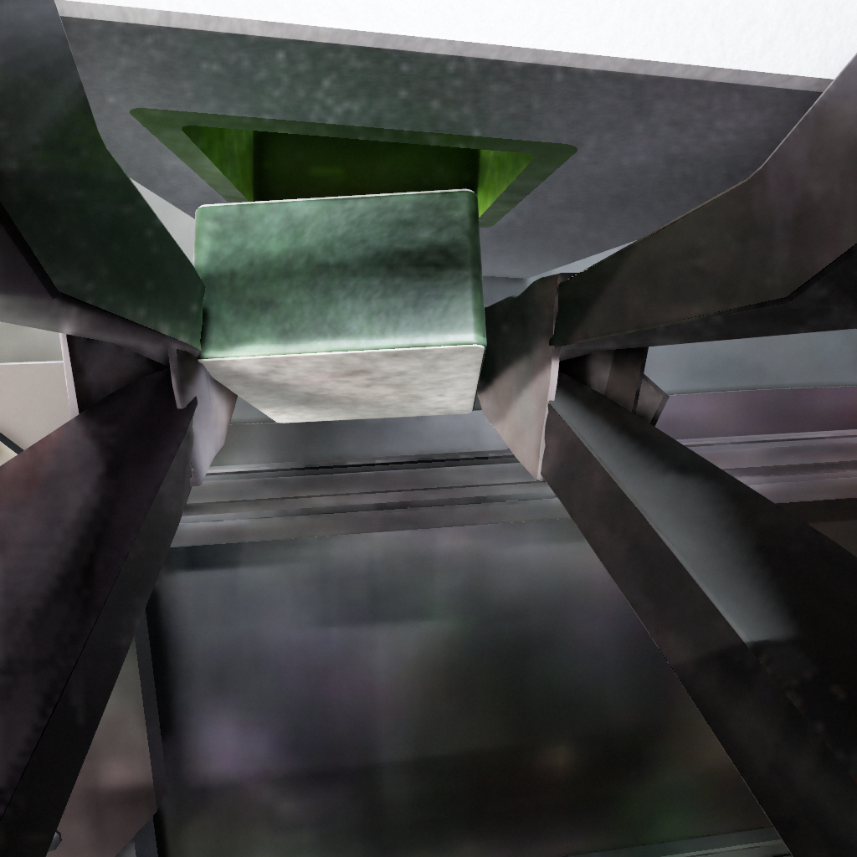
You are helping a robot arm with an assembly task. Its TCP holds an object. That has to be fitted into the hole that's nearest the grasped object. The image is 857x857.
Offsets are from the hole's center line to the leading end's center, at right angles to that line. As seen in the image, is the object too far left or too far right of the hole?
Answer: Too far left
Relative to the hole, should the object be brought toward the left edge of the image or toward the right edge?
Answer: It should be brought toward the right edge.
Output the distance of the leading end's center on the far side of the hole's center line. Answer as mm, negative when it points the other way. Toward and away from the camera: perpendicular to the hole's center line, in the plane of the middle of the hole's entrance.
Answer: 10.6
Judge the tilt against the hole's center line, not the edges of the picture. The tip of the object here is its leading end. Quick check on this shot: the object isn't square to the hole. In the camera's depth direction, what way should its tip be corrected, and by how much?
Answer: Toward the camera, 21°
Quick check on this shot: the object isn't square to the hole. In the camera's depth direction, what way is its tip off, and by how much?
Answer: Away from the camera, 21°
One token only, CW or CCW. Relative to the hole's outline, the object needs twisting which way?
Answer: CW
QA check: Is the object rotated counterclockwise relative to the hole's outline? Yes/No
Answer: Yes
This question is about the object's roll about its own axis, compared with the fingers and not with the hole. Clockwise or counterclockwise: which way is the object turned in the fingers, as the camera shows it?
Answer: counterclockwise
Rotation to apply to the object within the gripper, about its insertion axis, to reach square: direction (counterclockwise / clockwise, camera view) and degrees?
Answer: clockwise, 14°
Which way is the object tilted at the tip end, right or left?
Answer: Left
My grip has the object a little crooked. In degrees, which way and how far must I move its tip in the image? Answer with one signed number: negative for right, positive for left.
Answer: -3°
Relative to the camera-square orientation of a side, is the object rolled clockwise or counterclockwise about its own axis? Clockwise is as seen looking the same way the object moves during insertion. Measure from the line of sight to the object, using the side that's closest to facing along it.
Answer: Counterclockwise
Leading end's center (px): (357, 263)
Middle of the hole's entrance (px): (365, 186)
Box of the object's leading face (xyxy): [190, 183, 478, 316]
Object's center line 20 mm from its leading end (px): (359, 385)
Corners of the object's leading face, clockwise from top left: (190, 200), (478, 183), (467, 305), (278, 316)
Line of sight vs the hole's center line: 77 degrees
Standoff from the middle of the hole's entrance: 9.1 mm
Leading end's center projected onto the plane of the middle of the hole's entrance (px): (358, 203)
